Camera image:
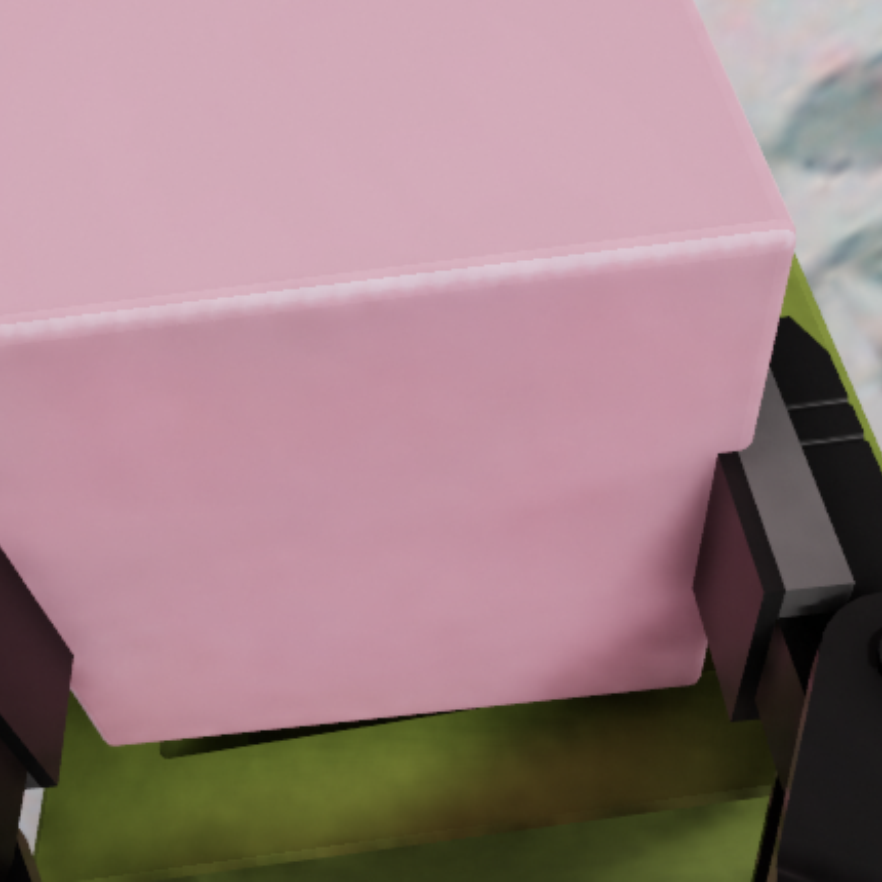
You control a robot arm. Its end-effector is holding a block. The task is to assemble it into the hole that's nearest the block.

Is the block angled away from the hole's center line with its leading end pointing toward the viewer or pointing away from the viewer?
away
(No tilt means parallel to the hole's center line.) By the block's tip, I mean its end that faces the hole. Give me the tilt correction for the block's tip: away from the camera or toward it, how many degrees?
Toward the camera, 6°
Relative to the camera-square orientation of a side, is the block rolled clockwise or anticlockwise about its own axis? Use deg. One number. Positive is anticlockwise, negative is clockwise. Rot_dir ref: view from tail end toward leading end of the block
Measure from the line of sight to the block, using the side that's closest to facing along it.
-6
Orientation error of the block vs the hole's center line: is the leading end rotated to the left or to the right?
left
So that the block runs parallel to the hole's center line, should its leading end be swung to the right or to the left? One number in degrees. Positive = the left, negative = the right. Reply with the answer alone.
-8
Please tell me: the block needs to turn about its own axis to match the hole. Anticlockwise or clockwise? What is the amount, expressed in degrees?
1 degree clockwise
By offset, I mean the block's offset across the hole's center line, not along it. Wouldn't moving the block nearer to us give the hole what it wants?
No
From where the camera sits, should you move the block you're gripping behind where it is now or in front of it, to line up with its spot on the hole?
Behind
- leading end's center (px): (377, 493)
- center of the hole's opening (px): (411, 501)
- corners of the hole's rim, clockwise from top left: (193, 387), (624, 283), (730, 667), (158, 760)
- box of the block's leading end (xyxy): [105, 287, 702, 751]
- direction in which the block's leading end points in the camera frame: [0.15, 0.63, 0.76]
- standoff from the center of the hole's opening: 8.1 mm
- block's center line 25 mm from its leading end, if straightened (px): (316, 368)
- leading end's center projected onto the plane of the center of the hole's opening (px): (394, 528)
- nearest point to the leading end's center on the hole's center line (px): (396, 466)
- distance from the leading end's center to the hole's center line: 4.8 mm
